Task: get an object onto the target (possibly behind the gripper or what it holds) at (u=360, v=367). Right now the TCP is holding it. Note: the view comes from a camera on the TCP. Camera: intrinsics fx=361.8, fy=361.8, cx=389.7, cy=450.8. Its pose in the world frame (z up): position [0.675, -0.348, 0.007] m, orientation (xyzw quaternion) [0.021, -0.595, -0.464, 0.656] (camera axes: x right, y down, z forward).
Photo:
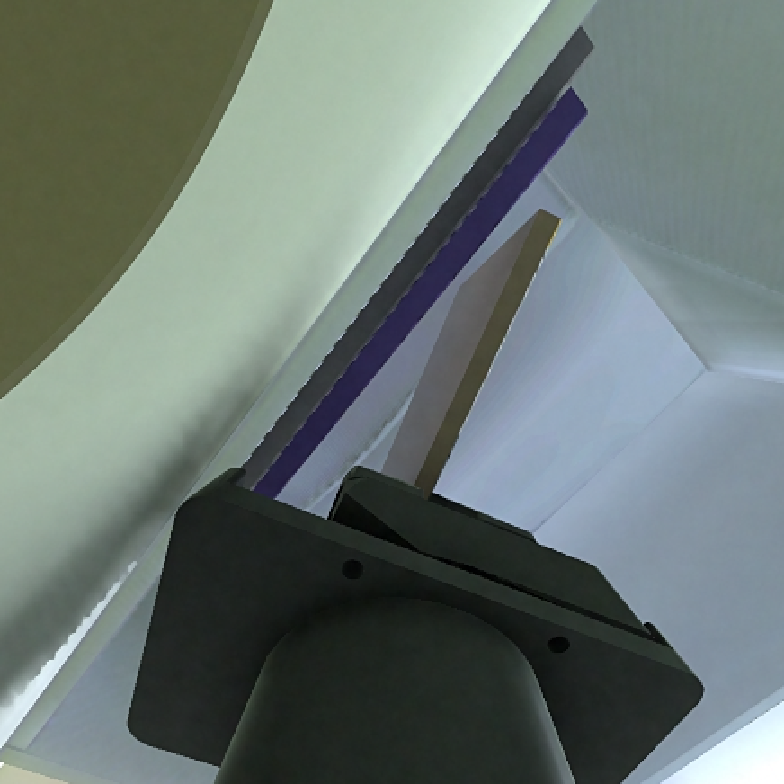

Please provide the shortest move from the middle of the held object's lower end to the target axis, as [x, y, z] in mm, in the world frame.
[-15.7, -19.6, 0.0]
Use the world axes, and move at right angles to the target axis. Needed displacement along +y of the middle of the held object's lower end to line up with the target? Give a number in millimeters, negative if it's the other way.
-19.6
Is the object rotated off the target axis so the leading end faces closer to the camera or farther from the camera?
Farther
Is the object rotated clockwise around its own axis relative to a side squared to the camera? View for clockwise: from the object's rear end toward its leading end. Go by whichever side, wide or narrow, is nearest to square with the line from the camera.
No
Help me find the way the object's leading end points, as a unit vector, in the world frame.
[-0.02, 0.33, -0.94]
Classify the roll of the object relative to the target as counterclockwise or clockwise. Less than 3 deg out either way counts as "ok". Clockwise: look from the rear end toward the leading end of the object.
ok
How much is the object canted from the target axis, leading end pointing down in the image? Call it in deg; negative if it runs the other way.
16
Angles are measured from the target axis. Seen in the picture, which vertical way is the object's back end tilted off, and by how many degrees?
Up, 16°
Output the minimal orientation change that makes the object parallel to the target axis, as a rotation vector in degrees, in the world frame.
[-20, -1, 0]
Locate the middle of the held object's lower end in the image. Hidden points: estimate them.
(399, 456)
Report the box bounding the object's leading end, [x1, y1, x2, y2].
[308, 208, 540, 713]
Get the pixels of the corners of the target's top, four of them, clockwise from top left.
(459, 226), (591, 113), (203, 590), (274, 460)
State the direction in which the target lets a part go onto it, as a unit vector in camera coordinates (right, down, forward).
[-0.76, -0.58, -0.29]
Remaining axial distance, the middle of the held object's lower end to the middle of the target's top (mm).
47.3 mm
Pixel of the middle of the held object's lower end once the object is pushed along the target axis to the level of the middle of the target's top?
(332, 404)
